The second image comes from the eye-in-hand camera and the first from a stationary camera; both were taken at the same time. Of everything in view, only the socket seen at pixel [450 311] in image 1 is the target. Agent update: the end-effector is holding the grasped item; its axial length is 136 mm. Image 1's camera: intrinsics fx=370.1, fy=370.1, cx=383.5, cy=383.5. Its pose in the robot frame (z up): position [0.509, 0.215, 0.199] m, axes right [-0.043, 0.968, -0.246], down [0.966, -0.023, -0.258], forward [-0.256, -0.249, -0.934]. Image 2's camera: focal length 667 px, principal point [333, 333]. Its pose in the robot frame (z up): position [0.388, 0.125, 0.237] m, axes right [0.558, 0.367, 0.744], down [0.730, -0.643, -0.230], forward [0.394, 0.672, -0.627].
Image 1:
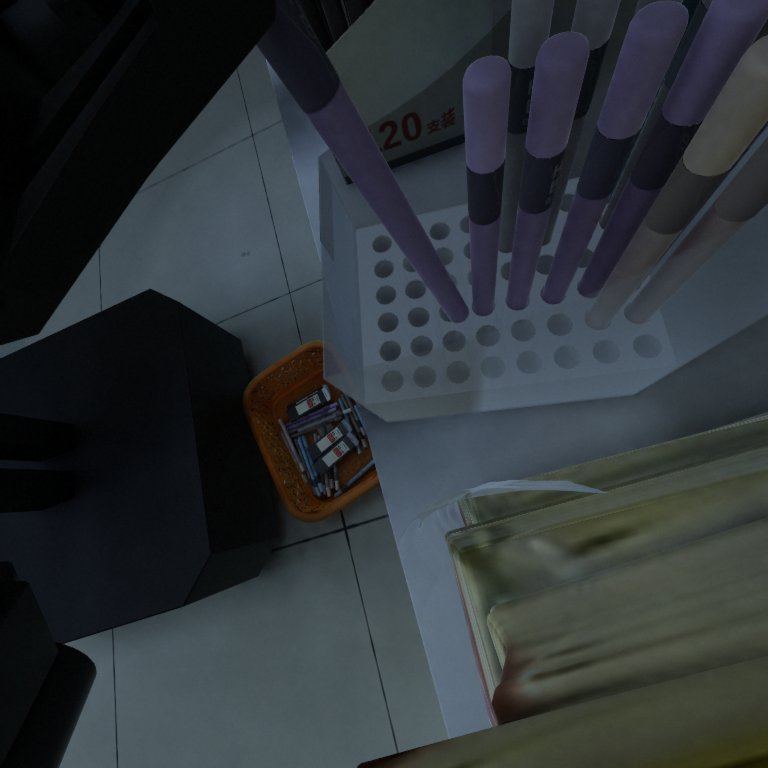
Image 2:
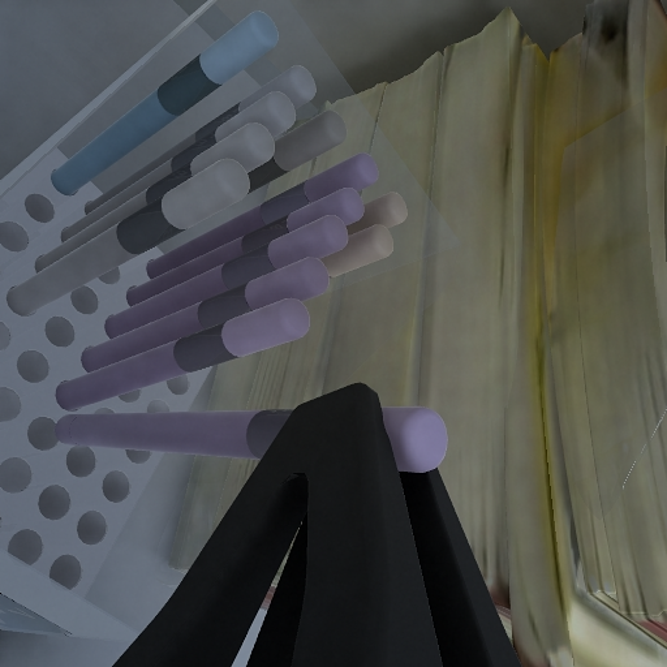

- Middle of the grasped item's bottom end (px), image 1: [459, 314]
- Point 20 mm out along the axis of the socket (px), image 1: [446, 287]
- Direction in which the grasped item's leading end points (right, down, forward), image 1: [0.44, 0.25, 0.86]
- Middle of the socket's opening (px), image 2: [44, 433]
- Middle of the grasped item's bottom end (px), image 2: [68, 429]
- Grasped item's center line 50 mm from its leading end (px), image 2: [145, 431]
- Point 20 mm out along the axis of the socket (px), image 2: [80, 422]
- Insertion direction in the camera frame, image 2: [-0.74, 0.23, 0.63]
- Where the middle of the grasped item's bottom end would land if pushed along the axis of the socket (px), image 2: [62, 431]
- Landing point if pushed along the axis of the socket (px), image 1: [459, 318]
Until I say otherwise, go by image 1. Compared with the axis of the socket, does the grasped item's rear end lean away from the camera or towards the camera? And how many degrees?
Away, 2°
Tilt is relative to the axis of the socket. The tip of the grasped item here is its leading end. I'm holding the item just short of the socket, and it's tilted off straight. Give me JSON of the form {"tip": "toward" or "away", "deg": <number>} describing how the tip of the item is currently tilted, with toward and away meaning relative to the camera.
{"tip": "toward", "deg": 2}
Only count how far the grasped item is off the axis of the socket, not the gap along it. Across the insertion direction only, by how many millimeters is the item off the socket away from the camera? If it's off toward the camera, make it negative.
-4.0 mm
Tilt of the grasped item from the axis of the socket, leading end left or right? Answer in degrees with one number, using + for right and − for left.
12
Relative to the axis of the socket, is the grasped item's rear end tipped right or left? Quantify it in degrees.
Left, 12°
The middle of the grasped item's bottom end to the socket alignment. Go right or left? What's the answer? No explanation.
Left
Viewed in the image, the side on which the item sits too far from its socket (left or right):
Right
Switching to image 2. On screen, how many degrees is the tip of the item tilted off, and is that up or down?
6°, up
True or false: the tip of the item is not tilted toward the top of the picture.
False
